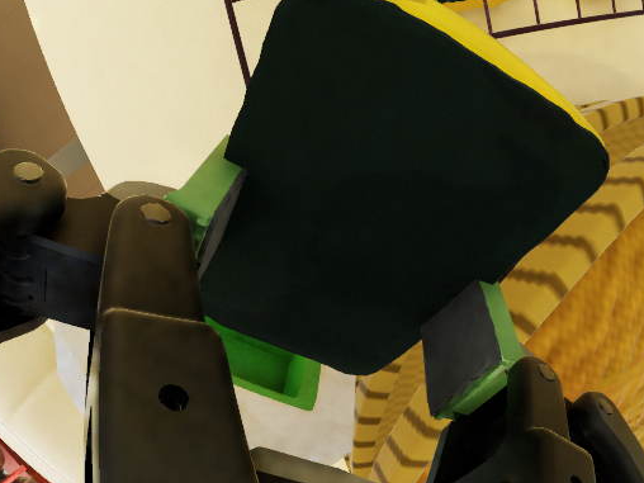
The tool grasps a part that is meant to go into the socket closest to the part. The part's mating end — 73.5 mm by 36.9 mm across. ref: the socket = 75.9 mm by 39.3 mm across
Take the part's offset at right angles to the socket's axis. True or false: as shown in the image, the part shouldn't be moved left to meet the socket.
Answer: False
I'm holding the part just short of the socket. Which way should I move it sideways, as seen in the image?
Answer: Left.
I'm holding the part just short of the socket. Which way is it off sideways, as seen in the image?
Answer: Right.
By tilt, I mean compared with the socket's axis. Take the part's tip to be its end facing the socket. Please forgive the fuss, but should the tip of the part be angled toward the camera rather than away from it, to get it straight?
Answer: Yes
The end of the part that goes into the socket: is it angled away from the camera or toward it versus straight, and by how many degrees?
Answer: Away from the camera, 12°
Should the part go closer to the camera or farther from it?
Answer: Farther
